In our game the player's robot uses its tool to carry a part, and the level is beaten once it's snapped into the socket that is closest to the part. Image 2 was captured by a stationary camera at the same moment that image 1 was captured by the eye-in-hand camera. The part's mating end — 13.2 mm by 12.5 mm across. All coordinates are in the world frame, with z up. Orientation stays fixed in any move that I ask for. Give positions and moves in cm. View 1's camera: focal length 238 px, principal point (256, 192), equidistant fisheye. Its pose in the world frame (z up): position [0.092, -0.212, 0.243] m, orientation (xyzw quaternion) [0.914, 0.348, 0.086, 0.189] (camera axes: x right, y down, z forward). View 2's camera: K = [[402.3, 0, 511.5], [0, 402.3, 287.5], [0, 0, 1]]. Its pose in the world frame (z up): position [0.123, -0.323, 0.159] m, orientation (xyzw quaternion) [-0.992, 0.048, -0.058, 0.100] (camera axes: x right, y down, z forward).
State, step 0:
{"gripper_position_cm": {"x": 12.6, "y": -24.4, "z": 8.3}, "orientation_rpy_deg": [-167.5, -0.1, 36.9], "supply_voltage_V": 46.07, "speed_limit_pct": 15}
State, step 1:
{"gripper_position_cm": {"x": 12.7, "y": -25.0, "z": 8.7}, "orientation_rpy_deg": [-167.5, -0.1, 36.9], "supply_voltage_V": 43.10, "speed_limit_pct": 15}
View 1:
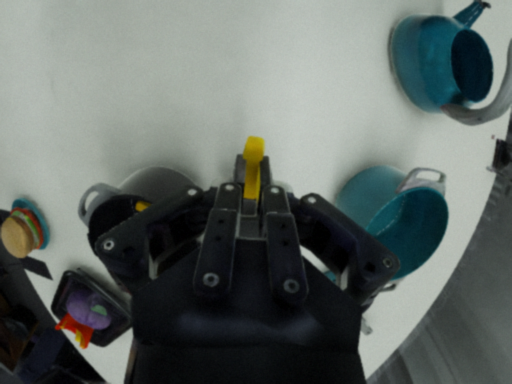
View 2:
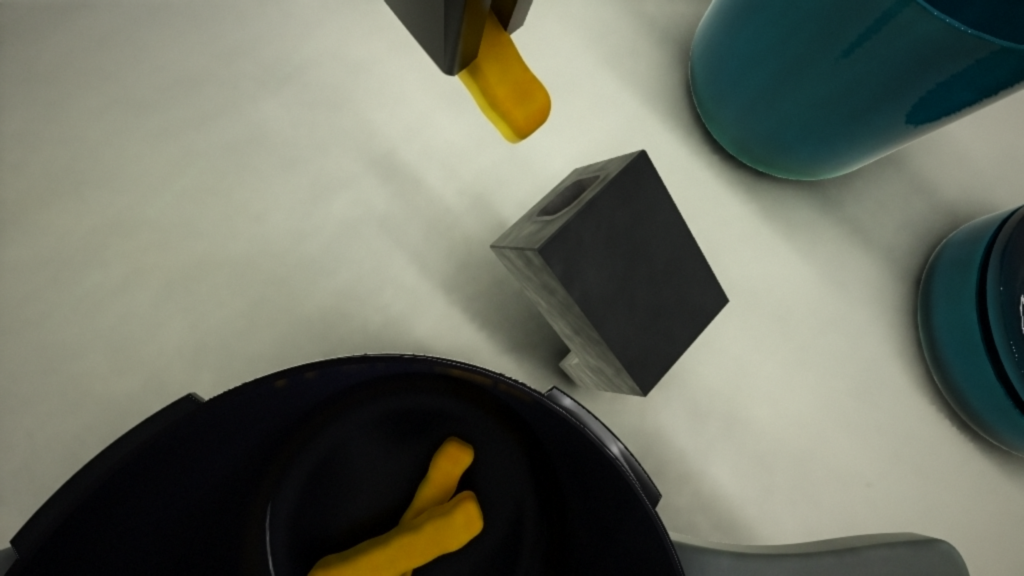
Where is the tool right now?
{"x": 12.7, "y": -25.0, "z": 8.7}

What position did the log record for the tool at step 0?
{"x": 12.6, "y": -24.4, "z": 8.3}

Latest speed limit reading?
15%
